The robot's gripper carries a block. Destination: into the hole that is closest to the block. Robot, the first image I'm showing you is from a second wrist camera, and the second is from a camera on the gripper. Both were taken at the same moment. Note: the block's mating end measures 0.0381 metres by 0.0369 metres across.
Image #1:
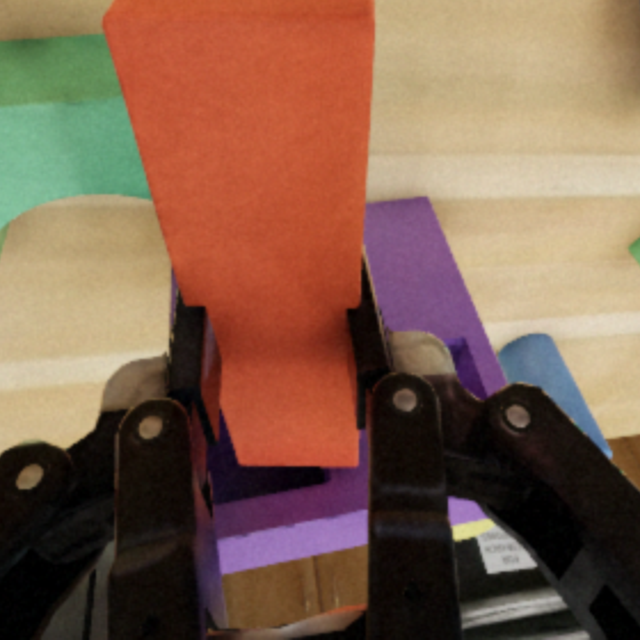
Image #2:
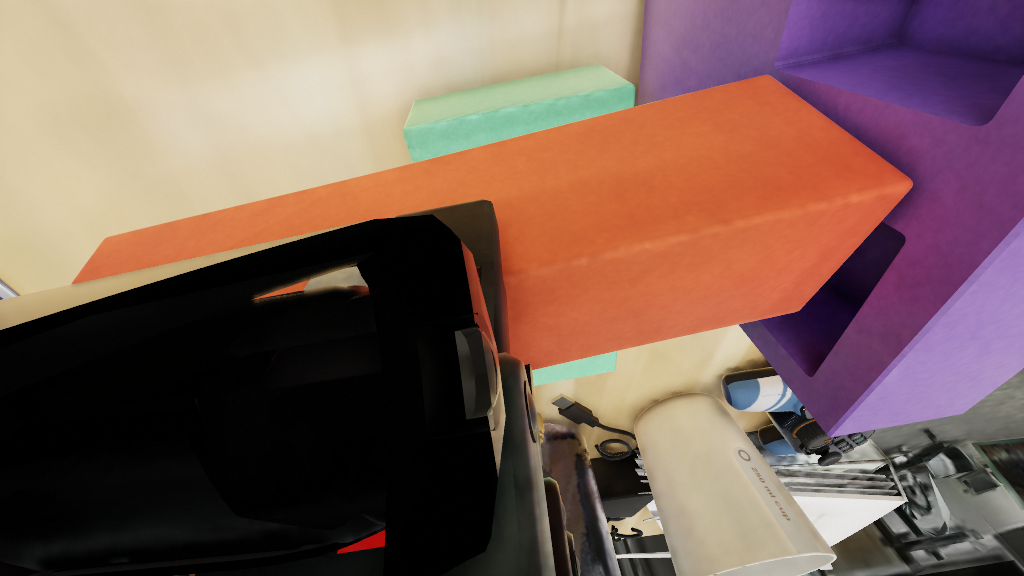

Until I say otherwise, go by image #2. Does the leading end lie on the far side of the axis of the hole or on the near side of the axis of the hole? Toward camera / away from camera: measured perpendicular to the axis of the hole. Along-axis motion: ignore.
Near side
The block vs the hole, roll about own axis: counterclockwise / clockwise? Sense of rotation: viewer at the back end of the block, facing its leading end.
Clockwise
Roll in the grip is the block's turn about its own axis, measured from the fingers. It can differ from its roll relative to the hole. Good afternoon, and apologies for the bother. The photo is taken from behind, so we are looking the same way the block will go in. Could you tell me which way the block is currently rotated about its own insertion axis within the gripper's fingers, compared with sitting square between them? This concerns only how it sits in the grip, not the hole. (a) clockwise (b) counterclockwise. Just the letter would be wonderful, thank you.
a
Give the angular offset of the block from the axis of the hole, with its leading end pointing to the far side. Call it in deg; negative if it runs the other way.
0
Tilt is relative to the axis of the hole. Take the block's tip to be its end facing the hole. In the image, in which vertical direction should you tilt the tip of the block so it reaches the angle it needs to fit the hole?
Down
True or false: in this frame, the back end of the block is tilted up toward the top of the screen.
False
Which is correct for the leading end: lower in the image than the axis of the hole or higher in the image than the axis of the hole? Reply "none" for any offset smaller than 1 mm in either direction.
Higher
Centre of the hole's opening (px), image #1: (259, 427)
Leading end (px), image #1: (303, 407)
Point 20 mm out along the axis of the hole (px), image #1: (254, 397)
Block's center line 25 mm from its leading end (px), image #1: (299, 369)
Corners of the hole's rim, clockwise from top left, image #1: (194, 379), (311, 360), (332, 482), (196, 508)
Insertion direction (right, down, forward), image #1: [-0.03, 0.73, 0.68]
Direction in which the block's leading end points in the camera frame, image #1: [0.00, 0.71, 0.70]
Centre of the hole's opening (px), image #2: (780, 259)
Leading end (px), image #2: (786, 197)
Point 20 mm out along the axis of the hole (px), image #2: (696, 275)
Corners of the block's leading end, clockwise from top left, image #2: (769, 71), (926, 180), (801, 312), (716, 205)
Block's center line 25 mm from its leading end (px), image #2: (674, 223)
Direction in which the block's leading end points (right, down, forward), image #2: [0.97, -0.23, -0.03]
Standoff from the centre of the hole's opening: 1 mm
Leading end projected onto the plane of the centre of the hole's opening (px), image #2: (790, 196)
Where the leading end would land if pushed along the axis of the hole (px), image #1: (303, 408)
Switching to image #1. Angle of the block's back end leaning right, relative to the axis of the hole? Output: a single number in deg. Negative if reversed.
-2
